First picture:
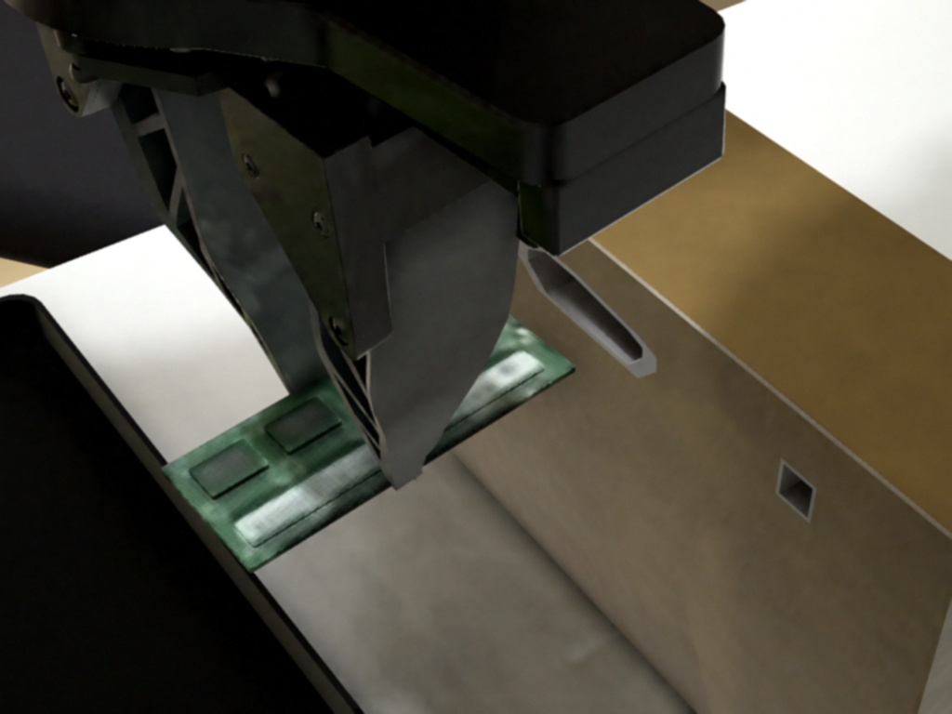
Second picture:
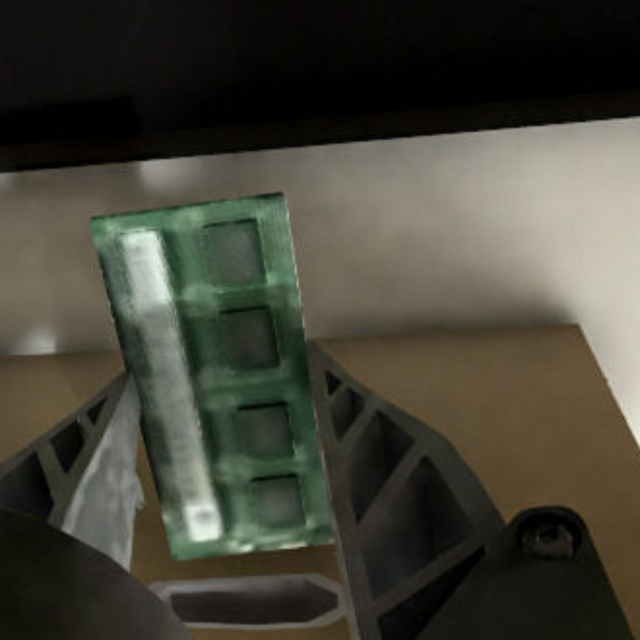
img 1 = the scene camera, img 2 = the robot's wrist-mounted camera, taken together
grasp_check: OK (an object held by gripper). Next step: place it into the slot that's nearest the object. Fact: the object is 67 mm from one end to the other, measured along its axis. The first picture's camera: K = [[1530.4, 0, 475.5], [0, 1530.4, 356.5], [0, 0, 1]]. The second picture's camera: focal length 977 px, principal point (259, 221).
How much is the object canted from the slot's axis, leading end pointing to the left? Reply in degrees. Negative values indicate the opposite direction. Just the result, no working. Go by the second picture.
-4
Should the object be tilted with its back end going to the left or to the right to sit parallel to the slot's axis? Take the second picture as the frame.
Right
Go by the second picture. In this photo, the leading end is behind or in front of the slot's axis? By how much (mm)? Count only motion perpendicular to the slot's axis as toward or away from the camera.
Behind, 1.9 mm
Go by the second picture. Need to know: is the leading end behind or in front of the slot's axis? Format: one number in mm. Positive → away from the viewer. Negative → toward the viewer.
1.9
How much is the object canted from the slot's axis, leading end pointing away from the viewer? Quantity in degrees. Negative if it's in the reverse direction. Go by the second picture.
-4
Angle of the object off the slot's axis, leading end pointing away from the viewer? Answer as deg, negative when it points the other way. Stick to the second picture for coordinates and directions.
-4
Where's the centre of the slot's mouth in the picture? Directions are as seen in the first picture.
(582, 305)
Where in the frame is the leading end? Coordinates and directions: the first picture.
(524, 327)
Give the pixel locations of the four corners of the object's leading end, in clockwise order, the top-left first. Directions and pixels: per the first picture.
(475, 287), (576, 366), (576, 370), (475, 291)
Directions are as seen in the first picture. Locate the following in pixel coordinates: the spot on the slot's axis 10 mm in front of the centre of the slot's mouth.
(537, 325)
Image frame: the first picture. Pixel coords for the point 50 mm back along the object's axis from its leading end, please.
(290, 466)
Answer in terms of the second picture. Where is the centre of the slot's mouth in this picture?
(241, 603)
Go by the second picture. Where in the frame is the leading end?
(254, 550)
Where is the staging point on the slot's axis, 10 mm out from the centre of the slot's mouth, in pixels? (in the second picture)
(237, 564)
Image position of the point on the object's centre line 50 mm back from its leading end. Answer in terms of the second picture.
(206, 305)
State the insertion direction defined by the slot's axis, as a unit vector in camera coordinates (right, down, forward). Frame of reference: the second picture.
[0.07, 0.86, 0.50]
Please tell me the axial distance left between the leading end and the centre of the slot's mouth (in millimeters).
10.7 mm
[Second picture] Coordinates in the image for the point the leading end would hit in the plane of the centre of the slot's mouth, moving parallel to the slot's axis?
(258, 592)
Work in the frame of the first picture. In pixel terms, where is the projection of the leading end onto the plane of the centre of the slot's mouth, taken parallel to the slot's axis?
(572, 305)
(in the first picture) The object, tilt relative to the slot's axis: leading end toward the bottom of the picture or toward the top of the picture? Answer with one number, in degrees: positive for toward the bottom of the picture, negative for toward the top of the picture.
-6
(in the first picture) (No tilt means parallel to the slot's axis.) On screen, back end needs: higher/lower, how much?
Higher, 6°
